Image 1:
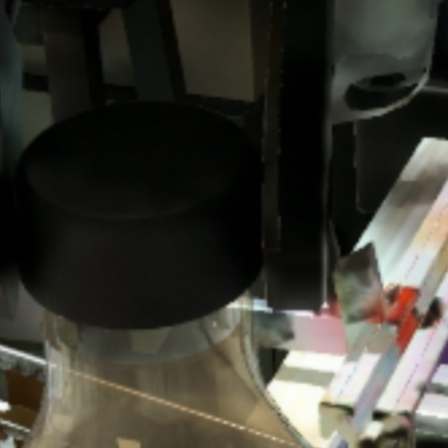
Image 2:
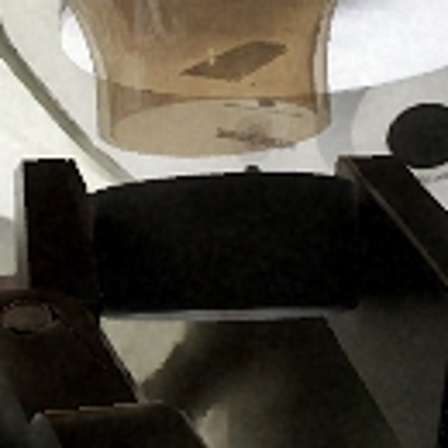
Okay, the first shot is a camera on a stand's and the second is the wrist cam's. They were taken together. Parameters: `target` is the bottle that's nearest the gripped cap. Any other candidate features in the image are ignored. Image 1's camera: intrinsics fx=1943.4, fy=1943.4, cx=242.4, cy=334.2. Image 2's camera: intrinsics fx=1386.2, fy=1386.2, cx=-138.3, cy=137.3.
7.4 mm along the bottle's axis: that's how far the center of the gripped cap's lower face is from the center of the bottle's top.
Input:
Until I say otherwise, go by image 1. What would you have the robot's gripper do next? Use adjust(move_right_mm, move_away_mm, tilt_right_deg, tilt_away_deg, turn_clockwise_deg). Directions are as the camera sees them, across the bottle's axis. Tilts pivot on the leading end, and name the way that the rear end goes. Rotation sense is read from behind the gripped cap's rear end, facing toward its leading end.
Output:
adjust(0.1, -0.6, -1, 5, 0)

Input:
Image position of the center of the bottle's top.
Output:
(148, 313)

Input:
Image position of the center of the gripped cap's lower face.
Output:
(142, 258)

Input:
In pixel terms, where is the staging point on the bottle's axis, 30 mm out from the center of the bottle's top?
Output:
(128, 87)

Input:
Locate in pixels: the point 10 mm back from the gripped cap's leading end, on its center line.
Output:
(138, 187)

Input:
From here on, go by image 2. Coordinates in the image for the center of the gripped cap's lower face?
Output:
(215, 191)

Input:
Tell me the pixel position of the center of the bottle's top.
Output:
(213, 129)

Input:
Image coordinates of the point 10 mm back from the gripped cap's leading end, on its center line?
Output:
(221, 279)

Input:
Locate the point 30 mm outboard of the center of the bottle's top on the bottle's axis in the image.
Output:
(226, 393)

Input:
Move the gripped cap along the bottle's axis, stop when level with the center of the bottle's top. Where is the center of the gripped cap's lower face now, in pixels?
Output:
(212, 128)

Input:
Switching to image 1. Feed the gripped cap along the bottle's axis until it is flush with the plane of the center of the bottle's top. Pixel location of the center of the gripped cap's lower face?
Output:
(147, 310)
